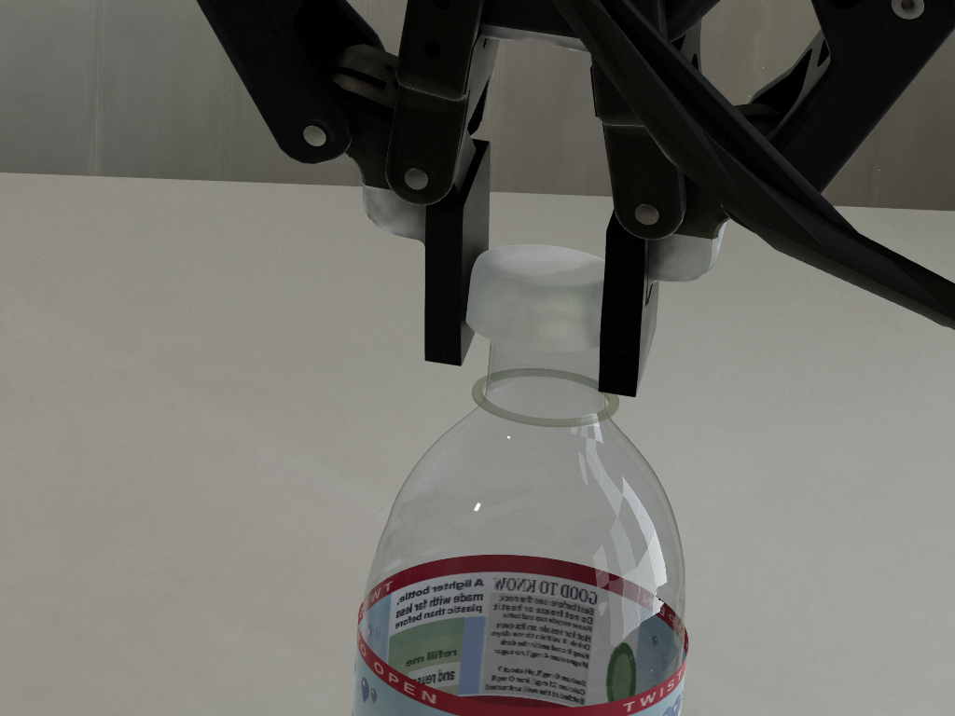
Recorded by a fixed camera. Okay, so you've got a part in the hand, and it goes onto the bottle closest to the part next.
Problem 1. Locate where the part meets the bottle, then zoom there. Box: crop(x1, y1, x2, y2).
crop(410, 190, 680, 460)
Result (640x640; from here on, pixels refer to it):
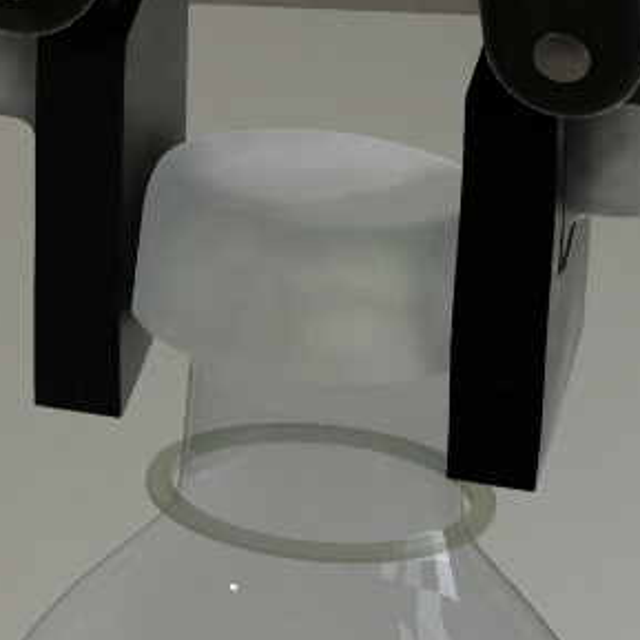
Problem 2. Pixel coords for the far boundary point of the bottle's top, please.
(336, 318)
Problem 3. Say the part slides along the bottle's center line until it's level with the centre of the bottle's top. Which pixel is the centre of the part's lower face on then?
(304, 376)
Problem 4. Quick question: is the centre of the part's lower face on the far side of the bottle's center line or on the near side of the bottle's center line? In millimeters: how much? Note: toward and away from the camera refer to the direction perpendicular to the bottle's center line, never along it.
2.4 mm to the near side
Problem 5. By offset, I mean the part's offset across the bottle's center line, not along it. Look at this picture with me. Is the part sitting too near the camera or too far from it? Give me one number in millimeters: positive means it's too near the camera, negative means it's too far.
+2.4 mm
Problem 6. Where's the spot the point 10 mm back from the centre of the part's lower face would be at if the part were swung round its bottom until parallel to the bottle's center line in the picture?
(320, 199)
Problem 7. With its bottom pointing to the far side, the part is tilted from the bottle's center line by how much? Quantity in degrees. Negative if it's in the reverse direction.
-1
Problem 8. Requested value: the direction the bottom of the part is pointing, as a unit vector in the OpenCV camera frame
[-0.09, 0.93, 0.35]
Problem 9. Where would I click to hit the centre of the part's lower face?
(309, 321)
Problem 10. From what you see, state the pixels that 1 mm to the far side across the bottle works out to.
4.5
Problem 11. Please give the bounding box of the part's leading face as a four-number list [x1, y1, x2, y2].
[127, 258, 490, 386]
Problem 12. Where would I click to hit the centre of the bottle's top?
(331, 367)
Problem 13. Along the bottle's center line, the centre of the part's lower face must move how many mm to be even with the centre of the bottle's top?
4.6 mm
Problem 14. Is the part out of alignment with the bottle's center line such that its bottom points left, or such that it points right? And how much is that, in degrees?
1° left
